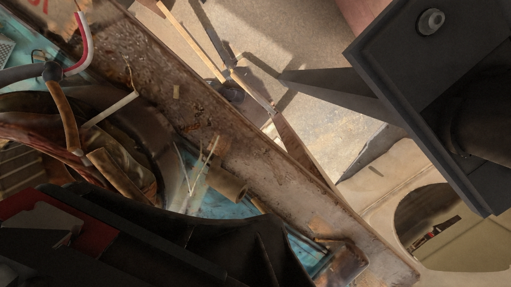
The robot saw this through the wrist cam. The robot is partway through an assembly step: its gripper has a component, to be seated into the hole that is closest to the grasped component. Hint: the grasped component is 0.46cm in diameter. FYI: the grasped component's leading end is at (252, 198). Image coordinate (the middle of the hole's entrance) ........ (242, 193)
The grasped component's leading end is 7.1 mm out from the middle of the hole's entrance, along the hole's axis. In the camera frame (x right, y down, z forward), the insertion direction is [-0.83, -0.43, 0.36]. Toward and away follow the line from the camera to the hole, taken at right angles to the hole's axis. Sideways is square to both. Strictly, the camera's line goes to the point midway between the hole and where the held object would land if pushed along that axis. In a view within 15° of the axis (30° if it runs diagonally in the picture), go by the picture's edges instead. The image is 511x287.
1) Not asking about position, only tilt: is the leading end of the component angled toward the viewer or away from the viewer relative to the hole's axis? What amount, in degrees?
Hard to tell from this view: somewhere between 14.0° toward and 26.0° away. A closer look or another angle would help.

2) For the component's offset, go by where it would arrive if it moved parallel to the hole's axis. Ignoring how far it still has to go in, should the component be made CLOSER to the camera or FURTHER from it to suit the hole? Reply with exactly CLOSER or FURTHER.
CLOSER

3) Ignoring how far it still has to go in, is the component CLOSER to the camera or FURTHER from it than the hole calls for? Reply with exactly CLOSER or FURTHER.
FURTHER

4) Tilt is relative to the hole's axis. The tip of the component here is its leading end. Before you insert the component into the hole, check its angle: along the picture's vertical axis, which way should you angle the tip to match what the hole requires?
Down
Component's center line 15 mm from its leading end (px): (265, 213)
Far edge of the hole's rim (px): (243, 194)
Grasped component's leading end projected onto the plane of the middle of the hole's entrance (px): (245, 194)
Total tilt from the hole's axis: 14.6°
